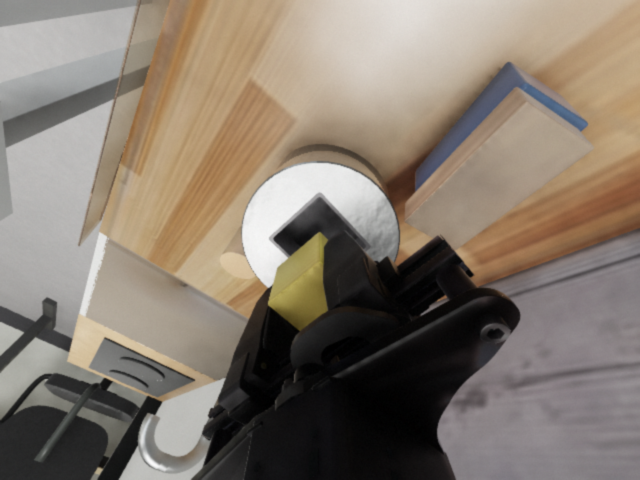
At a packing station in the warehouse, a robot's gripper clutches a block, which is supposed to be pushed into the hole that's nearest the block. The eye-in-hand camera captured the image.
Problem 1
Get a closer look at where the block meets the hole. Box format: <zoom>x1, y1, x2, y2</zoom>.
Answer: <zoom>210, 150, 420, 360</zoom>
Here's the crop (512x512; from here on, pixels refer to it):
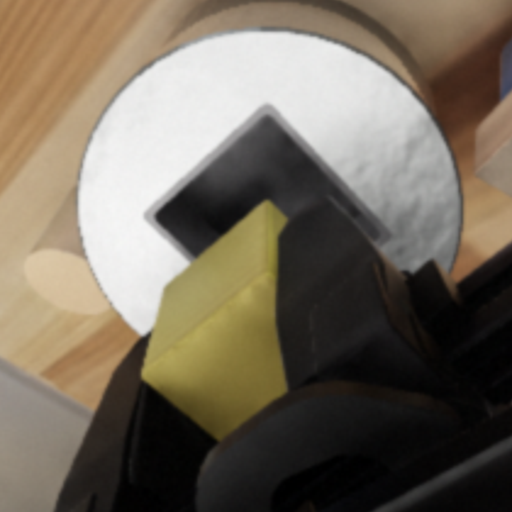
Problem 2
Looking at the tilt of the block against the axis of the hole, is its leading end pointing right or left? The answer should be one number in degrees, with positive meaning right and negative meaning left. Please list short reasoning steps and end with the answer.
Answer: Leading end at (266, 292)
20 mm back along its center line: (266, 353)
If it were straight, that would be at (259, 350)
The difference has a component of 7.2 px right
At about 5.99 px/mm, that's 7.2 / 5.99 = 1.2 mm
Its rear end leans asin(1.2 / 20) = 3° that way, so its leading end points left
=> -3
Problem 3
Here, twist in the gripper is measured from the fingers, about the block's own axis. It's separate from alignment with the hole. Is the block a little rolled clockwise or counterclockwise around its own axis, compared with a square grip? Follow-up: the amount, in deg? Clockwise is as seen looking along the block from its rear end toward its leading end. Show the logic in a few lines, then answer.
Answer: Across its leading end, its midline runs from (215, 333) to (320, 249)
Square in the fingers, that would run from (216, 334) to (319, 248)
So it's rolled about 1° clockwise
=> Clockwise, 1°
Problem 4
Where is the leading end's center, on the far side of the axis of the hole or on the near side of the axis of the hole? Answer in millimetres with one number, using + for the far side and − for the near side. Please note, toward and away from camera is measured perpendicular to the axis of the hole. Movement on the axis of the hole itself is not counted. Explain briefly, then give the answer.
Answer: Leading end at (266, 292), hole at (266, 225)
Gap along the axis ≈ 2.5 mm
Pushed straight in, it lands at (267, 286)
Its miss has a component of 59.8 px to the far side
Scale that way ≈ 4.68 px/mm
Offset = 59.8 / 4.68 = 12.8 mm
=> +12.8
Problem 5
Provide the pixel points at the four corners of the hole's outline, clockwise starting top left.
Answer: (151, 216), (267, 111), (383, 235), (266, 326)
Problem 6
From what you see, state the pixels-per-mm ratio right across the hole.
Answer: 5.3
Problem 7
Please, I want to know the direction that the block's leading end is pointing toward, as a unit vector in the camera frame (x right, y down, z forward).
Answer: [0.00, -0.41, 0.91]
